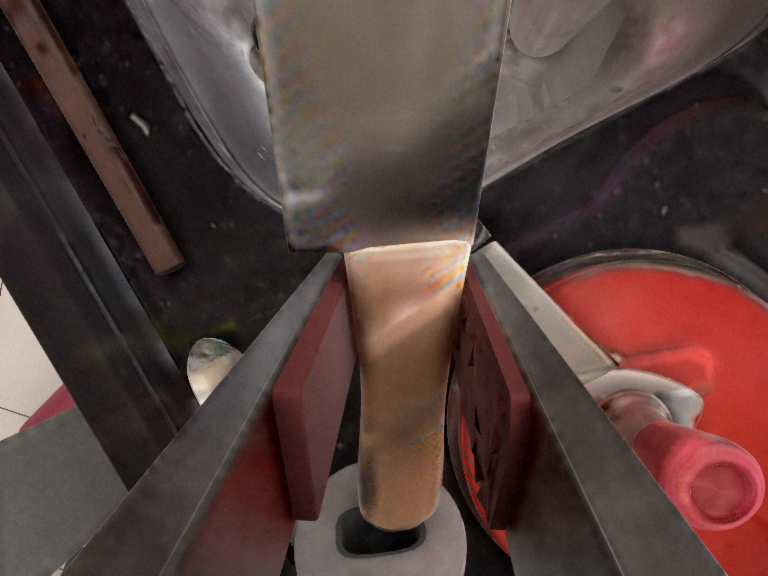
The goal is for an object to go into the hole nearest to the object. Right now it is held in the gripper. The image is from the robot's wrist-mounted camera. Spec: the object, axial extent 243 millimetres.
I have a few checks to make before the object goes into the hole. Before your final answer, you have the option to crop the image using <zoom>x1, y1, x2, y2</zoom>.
<zoom>190, 186, 580, 576</zoom>
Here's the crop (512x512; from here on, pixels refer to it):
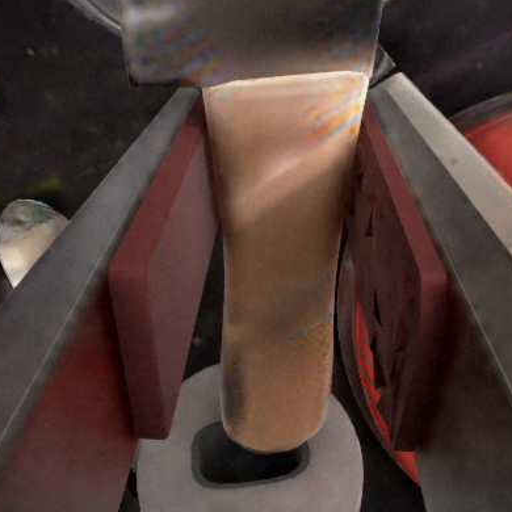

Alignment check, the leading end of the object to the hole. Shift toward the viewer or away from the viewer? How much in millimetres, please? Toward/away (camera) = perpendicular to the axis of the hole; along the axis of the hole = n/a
toward, 2.3 mm

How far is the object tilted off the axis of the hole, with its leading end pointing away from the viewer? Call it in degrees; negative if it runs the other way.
+14

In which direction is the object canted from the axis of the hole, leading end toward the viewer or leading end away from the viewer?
away

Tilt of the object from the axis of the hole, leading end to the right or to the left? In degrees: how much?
0°

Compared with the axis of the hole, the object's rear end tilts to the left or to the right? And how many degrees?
0°

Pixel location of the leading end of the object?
(273, 427)

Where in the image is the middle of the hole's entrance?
(250, 449)

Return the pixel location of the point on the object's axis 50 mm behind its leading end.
(274, 329)

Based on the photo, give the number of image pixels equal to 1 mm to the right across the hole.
3.6

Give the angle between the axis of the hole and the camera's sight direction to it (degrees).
33°

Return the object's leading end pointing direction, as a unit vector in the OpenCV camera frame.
[0.02, 0.79, 0.61]

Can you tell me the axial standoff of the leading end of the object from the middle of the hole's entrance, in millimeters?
5.6 mm

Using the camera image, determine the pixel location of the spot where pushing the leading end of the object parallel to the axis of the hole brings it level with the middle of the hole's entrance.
(272, 440)

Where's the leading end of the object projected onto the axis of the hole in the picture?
(249, 435)

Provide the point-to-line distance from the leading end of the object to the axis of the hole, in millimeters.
6.8 mm
